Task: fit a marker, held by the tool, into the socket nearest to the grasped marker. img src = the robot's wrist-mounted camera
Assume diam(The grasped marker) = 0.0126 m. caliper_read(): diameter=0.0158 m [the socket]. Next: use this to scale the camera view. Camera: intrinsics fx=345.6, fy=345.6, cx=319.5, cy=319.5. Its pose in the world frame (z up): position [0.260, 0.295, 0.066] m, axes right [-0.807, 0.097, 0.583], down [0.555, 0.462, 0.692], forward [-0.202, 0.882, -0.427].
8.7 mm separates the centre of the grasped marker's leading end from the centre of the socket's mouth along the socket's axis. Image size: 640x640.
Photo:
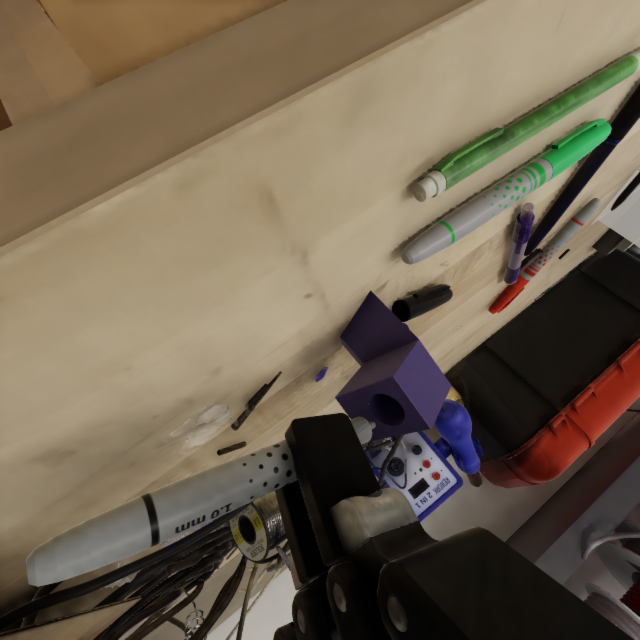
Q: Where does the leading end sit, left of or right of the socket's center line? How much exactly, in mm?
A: Left, 0.8 mm
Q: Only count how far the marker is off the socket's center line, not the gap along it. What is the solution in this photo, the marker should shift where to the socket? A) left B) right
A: B
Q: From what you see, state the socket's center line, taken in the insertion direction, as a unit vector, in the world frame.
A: [-0.83, 0.48, -0.30]
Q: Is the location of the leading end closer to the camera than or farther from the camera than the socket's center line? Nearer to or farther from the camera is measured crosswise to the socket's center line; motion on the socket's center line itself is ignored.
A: Farther
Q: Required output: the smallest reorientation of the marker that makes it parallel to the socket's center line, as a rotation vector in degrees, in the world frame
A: [-14, -19, 6]
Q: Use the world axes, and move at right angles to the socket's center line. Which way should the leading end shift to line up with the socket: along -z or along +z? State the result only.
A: +z
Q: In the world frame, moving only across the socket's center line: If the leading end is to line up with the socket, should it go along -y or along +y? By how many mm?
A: -y, 0.8 mm
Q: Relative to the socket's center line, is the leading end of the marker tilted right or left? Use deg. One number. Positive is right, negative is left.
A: 23
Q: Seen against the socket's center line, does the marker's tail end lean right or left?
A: Left
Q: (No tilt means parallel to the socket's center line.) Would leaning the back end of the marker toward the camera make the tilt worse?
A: Yes
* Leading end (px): (374, 424)
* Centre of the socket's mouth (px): (386, 409)
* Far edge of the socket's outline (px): (379, 420)
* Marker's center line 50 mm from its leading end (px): (261, 471)
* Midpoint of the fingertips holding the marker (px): (307, 435)
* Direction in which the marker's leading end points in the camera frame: [0.77, -0.09, 0.64]
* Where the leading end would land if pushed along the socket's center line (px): (383, 410)
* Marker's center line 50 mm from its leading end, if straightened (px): (298, 539)
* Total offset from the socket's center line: 1.3 mm
